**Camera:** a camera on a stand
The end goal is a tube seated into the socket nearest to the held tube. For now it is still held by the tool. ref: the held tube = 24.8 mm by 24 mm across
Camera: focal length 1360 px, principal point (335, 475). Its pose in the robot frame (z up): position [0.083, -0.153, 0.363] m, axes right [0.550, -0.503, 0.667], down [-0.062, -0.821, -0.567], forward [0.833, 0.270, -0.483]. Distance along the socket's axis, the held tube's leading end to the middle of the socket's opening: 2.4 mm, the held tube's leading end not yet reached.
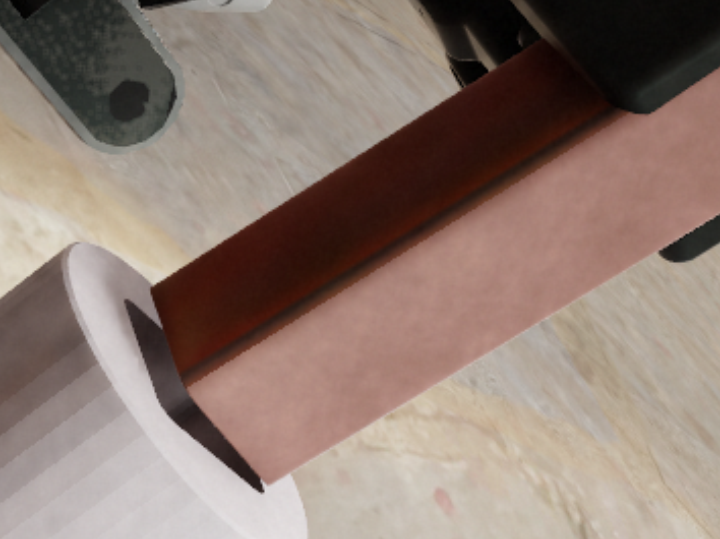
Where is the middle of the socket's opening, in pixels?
(194, 396)
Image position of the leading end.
(209, 387)
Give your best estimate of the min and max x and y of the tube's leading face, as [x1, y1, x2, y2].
[145, 280, 273, 494]
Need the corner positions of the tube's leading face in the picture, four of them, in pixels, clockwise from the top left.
(145, 280), (231, 385), (273, 494), (182, 389)
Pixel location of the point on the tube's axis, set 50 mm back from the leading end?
(524, 191)
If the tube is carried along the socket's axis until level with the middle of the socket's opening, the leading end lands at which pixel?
(195, 397)
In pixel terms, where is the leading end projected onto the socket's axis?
(208, 386)
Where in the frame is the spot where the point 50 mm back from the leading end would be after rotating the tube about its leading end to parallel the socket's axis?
(510, 167)
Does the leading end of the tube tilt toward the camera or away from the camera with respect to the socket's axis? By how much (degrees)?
toward, 4 degrees
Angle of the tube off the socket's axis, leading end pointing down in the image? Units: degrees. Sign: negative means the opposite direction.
-4
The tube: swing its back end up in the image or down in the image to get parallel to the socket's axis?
up
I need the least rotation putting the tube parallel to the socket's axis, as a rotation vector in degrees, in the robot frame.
[-2, -5, 1]
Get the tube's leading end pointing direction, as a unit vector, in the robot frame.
[-0.39, 0.04, -0.92]
